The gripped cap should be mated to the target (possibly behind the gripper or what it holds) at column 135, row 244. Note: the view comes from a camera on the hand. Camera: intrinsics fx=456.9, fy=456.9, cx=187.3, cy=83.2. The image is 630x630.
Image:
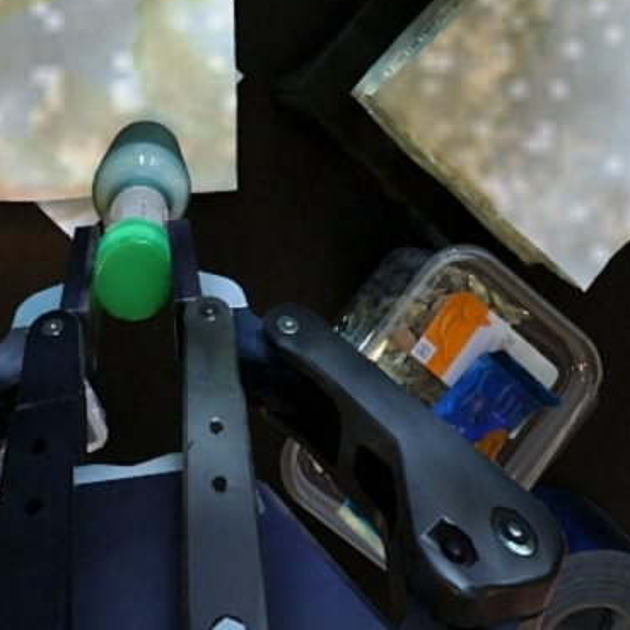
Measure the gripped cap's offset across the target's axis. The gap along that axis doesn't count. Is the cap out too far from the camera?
Yes
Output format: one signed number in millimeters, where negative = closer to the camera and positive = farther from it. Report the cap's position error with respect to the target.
2.4
